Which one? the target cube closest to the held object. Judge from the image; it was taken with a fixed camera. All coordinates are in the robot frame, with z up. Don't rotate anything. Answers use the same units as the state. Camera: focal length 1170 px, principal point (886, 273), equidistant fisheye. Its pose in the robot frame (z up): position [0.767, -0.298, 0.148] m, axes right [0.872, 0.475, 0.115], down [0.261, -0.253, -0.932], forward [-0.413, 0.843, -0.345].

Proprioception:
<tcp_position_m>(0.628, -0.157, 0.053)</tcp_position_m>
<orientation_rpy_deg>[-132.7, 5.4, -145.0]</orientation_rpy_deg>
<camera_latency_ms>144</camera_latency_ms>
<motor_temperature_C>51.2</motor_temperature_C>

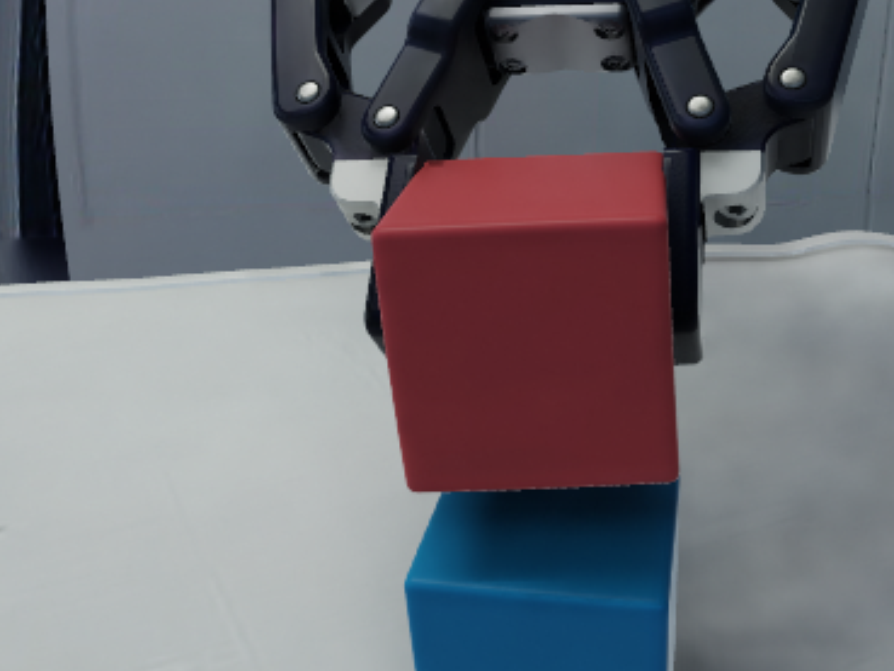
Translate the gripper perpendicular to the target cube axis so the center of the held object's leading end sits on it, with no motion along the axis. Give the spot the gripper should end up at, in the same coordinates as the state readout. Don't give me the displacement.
(0.632, -0.161, 0.053)
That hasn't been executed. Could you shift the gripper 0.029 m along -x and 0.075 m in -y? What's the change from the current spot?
(-0.029, -0.075, 0.000)
